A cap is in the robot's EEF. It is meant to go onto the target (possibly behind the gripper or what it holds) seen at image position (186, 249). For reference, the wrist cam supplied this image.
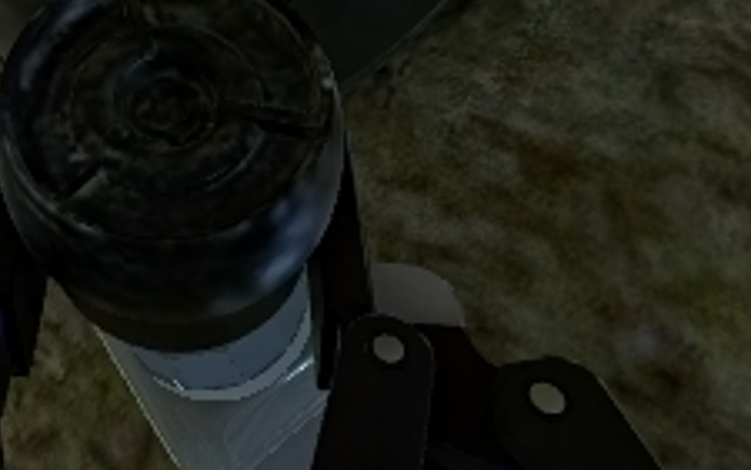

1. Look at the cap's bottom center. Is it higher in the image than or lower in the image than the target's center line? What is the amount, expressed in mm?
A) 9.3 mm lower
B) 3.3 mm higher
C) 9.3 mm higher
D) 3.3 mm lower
D
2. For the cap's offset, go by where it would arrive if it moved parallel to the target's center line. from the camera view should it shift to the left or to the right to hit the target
to the left
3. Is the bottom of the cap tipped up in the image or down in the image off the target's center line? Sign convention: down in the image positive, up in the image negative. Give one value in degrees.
2
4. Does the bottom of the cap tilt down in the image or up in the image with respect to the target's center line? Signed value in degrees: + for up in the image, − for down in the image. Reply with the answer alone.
-2
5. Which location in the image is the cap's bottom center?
(176, 218)
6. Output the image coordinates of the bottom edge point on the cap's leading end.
(182, 356)
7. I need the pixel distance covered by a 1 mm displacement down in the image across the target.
4.9
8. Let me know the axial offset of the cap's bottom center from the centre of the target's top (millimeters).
21.2 mm
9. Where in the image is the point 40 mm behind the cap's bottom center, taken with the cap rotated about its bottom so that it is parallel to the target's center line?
(105, 105)
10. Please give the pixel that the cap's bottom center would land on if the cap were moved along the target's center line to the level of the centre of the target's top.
(205, 263)
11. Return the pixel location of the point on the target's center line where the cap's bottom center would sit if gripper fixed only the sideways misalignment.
(156, 204)
